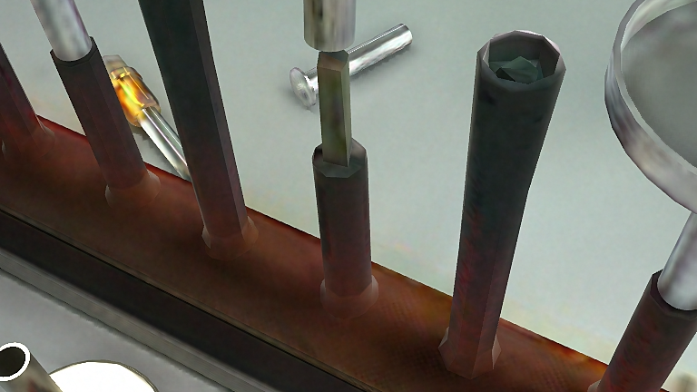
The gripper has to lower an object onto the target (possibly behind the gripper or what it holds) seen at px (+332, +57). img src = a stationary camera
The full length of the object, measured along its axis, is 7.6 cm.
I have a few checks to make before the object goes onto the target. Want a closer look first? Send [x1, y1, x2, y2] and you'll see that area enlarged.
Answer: [280, 0, 390, 110]
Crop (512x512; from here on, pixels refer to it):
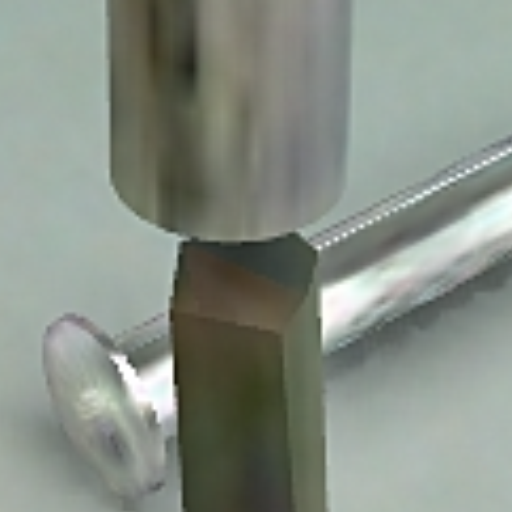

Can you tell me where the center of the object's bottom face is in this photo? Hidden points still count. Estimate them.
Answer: (229, 171)

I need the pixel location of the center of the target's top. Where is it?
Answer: (242, 268)

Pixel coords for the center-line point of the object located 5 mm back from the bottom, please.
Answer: (230, 88)

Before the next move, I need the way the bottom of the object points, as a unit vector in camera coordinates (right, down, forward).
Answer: [-0.03, 0.70, 0.72]

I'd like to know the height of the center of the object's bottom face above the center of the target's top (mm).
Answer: 7.4

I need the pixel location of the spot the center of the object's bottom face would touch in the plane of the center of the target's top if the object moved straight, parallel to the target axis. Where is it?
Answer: (239, 275)

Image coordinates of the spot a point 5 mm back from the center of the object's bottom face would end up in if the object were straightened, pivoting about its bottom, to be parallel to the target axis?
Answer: (222, 97)

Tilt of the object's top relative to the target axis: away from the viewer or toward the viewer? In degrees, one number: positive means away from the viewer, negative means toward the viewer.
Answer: 7.3

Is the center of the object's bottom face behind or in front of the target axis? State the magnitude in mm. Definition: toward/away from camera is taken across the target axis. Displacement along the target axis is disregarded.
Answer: 0.5 mm in front

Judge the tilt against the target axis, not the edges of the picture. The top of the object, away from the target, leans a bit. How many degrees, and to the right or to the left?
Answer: 5.3° to the right

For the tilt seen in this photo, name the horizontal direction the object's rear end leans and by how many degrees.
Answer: Right, 5.3°
